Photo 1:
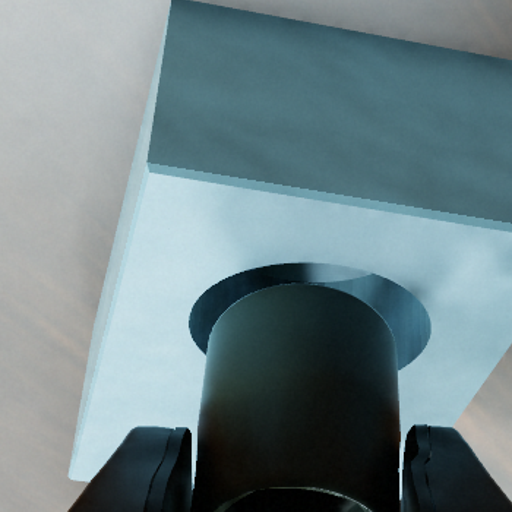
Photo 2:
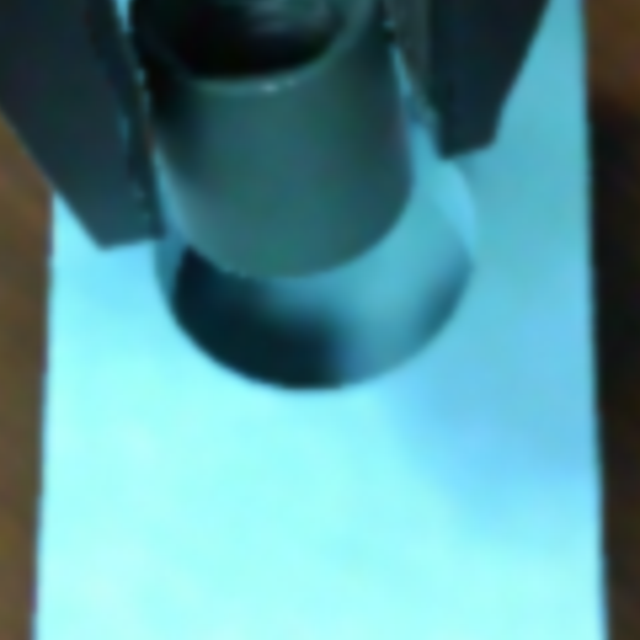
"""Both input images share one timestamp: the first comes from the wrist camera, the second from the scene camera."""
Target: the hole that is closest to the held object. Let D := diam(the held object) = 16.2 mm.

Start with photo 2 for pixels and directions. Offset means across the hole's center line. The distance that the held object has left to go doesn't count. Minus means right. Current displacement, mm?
0.7 mm
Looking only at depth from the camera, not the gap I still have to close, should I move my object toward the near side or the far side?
Toward the near side.
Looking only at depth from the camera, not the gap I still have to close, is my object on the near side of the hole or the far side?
It's on the far side.
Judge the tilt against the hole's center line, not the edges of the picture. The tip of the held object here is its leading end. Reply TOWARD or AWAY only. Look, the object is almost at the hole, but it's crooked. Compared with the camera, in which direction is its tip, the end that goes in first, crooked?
TOWARD
